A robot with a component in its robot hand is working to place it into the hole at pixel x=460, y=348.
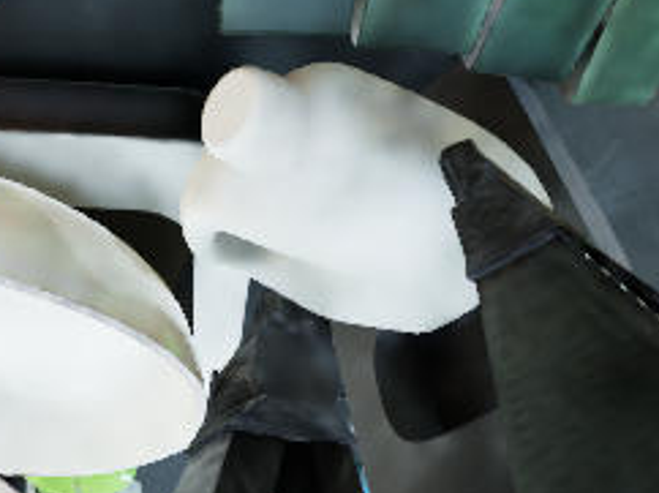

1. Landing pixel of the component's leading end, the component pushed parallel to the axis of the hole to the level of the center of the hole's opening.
(471, 249)
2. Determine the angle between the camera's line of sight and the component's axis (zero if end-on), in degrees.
31
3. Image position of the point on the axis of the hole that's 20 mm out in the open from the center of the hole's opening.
(398, 327)
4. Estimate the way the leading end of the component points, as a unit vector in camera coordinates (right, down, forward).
[0.48, 0.29, 0.83]
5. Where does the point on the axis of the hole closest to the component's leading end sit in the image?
(451, 345)
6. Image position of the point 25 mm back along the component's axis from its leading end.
(394, 218)
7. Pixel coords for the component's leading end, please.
(462, 244)
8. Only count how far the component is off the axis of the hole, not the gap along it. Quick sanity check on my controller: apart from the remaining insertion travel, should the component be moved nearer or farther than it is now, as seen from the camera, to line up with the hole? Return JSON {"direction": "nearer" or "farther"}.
{"direction": "nearer"}
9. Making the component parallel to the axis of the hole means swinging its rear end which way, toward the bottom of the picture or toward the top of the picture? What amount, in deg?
6° up
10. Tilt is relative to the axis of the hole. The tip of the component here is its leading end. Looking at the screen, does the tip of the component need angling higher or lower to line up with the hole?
Lower
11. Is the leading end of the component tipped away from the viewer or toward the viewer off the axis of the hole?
away
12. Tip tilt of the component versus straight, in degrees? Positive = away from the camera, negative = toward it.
+9°
